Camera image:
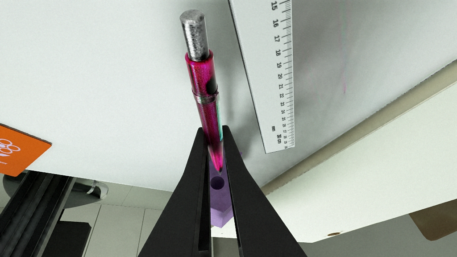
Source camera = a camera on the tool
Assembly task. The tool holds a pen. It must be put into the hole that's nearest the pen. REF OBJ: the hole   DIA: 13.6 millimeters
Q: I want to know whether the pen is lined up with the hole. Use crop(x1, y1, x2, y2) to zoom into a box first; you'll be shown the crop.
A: crop(160, 110, 260, 210)
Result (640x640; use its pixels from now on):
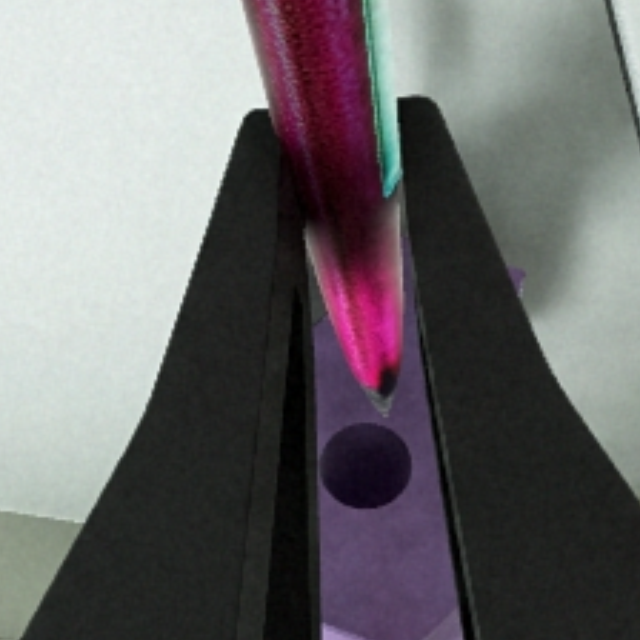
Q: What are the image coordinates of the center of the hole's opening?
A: x=365, y=465
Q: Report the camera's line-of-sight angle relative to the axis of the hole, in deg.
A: 26
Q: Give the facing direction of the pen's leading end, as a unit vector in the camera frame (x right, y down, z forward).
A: [0.02, 0.50, 0.86]
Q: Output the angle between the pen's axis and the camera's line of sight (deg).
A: 17
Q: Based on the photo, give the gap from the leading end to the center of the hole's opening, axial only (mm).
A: 7.1
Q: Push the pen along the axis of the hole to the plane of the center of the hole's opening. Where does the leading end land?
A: x=383, y=436
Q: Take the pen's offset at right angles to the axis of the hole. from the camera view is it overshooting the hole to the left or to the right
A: to the right
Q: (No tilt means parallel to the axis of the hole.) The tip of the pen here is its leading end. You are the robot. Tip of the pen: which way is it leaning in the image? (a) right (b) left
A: a
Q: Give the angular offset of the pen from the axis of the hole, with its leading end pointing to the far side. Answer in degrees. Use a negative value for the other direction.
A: 12
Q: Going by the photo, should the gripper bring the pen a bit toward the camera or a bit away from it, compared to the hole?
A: A bit toward the camera, 4.7 mm.
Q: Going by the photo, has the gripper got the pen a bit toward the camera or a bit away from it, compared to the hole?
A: A bit away from the camera, 4.7 mm.
